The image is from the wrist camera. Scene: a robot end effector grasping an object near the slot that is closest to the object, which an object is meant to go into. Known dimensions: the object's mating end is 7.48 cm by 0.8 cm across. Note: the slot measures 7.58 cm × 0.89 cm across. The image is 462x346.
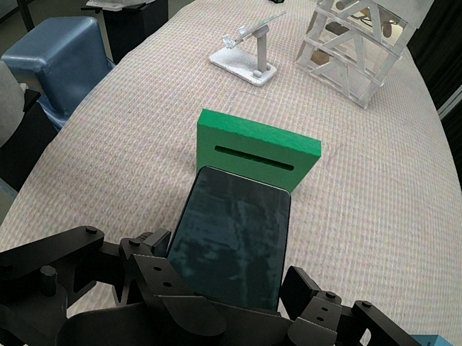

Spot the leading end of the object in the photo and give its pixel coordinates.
[247, 178]

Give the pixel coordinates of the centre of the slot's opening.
[254, 158]

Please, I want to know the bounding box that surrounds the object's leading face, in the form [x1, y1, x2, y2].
[205, 164, 287, 192]

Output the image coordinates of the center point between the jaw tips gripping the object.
[227, 264]

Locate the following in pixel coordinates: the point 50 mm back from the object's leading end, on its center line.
[233, 236]

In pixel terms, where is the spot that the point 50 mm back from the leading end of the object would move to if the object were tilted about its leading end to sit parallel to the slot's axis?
[233, 240]

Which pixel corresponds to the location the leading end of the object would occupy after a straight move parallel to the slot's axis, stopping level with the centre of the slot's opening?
[254, 145]

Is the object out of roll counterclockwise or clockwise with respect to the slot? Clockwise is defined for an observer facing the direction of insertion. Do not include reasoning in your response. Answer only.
Clockwise

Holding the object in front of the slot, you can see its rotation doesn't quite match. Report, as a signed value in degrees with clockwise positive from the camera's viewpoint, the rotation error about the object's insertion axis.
+2.1 degrees

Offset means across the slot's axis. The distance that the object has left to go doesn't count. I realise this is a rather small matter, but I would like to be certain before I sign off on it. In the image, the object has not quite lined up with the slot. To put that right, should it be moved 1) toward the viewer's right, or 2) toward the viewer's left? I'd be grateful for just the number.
1

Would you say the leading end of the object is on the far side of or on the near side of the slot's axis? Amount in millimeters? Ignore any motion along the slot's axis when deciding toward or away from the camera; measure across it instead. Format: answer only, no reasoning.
Near side, 18.1 mm

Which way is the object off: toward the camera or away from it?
Toward the camera, 18.1 mm.

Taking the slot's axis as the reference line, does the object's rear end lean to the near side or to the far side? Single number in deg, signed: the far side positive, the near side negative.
-9.2

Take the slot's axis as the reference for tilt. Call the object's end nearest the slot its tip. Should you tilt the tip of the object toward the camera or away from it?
toward
